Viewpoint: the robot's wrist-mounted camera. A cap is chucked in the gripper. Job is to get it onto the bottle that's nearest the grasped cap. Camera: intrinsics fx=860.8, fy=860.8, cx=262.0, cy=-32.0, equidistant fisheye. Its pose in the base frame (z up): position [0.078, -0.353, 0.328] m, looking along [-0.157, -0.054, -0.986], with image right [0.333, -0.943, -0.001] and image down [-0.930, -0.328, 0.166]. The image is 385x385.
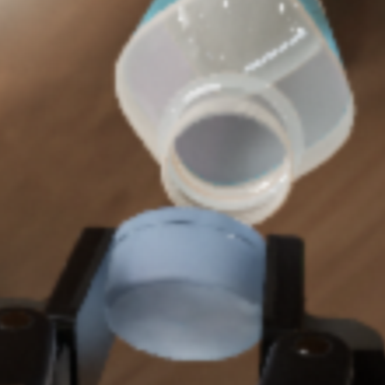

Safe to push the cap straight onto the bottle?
No. Tilt the cap's back end 25° towards the camera, pivoting on its leading end. Shift the cap 5 mm right and 13 mm towards the camera. Then slide it straight on.
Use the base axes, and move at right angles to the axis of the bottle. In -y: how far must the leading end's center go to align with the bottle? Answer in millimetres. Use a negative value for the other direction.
2
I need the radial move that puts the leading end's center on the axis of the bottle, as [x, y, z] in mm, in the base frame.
[13.4, -2.2, 0.0]
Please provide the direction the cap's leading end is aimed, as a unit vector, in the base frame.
[0.42, 0.11, -0.90]
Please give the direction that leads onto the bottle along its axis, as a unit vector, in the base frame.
[0.00, 0.00, -1.00]
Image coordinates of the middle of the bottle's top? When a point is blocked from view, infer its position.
[227, 172]
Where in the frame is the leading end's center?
[191, 255]
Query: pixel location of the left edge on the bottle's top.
[160, 162]
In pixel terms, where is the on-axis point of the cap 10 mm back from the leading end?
[186, 298]
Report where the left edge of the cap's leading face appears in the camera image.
[111, 245]
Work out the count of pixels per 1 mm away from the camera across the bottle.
4.5
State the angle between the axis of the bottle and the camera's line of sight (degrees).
23
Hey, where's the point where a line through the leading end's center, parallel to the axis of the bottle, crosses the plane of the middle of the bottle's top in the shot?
[196, 224]
